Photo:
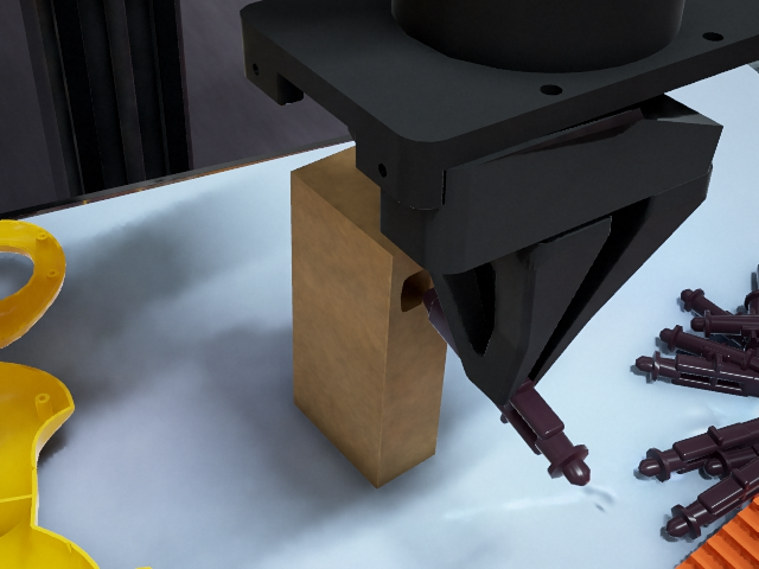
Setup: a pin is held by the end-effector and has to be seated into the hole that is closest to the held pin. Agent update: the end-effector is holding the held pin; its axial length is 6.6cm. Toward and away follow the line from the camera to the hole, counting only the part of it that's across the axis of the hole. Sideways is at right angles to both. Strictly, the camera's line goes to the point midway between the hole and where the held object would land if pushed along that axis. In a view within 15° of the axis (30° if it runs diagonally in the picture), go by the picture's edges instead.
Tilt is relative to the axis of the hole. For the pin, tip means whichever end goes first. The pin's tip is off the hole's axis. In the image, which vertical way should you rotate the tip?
Down

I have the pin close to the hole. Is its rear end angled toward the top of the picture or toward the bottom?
Bottom

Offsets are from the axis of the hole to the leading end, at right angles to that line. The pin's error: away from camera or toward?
Toward the camera.

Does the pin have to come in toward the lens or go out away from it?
out
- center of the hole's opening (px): [415, 290]
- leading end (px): [429, 293]
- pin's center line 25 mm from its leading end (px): [484, 360]
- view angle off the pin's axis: 61.5°
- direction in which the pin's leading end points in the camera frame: [-0.54, -0.67, 0.51]
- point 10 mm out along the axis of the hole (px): [439, 310]
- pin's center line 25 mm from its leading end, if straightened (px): [493, 346]
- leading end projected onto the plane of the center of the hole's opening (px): [418, 284]
